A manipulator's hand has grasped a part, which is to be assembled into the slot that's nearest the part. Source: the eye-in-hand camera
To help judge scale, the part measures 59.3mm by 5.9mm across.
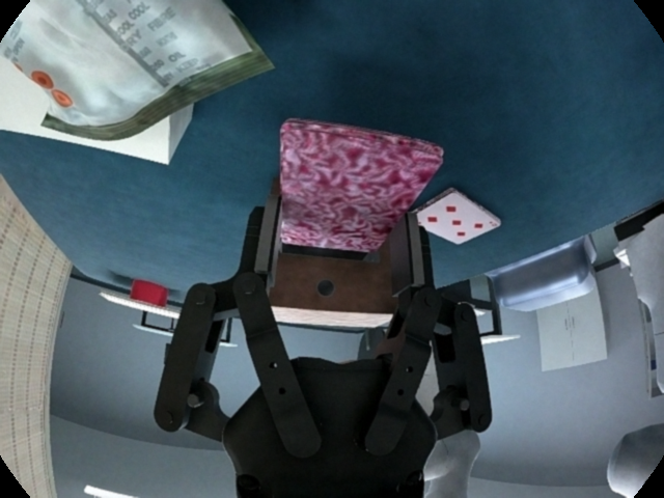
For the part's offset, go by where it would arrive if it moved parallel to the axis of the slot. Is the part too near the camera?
Yes
